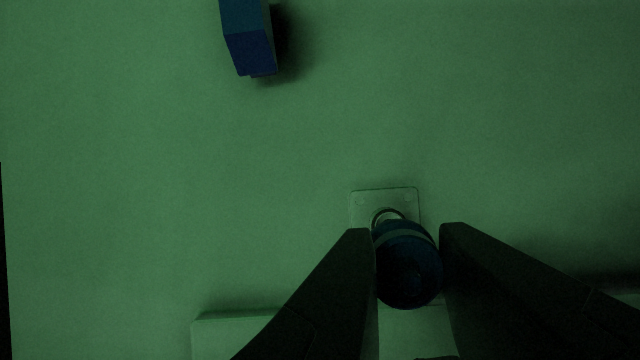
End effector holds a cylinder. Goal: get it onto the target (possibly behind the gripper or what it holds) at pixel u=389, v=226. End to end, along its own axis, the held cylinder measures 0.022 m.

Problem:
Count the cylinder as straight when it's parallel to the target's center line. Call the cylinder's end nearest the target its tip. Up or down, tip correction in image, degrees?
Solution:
Down 7°
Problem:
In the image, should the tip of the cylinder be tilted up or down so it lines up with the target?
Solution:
down
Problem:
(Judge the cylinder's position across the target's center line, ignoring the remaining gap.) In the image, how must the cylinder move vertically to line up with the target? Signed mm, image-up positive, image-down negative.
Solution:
+4.2 mm
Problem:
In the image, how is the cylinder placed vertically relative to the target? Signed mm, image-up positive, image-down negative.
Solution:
-4.2 mm
